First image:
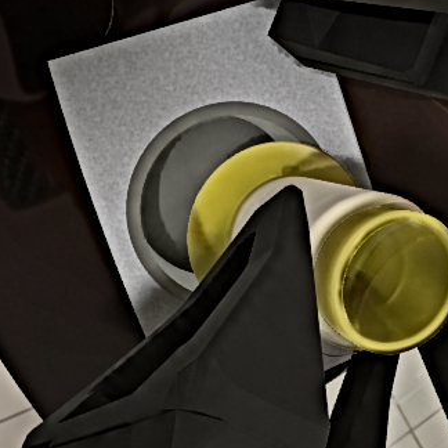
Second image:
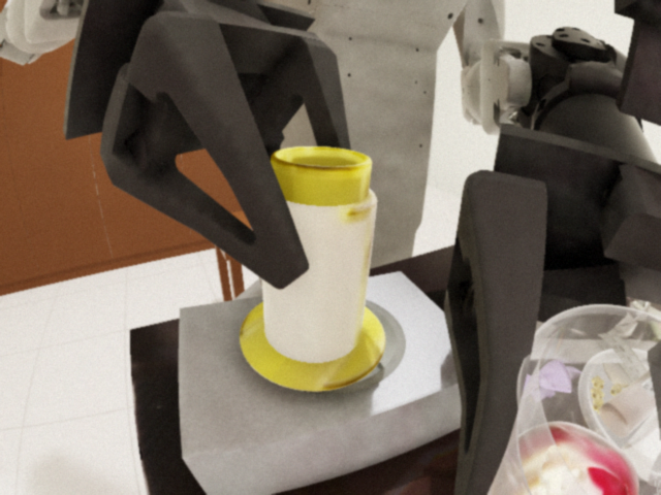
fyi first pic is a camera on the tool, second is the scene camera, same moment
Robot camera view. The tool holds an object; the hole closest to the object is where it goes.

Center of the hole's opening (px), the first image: (235, 209)
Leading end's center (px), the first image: (281, 235)
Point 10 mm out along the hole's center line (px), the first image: (244, 214)
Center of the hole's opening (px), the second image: (329, 335)
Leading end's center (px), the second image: (312, 334)
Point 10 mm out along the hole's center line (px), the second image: (329, 317)
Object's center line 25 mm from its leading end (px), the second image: (315, 282)
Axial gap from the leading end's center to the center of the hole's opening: 10 mm
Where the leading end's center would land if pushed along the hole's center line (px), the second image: (313, 352)
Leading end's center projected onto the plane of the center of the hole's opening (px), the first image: (271, 229)
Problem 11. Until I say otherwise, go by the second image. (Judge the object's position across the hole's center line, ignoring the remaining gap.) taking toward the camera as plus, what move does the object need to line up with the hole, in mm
-11 mm
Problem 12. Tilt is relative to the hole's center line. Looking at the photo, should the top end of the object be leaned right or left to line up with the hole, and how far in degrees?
Left, 3°
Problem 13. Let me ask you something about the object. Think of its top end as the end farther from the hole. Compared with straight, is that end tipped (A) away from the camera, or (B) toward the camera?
B
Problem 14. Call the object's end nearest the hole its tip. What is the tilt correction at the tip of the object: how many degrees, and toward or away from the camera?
2° toward the camera
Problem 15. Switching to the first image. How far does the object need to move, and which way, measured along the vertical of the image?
7 mm toward the top
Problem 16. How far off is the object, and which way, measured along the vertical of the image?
7 mm toward the bottom
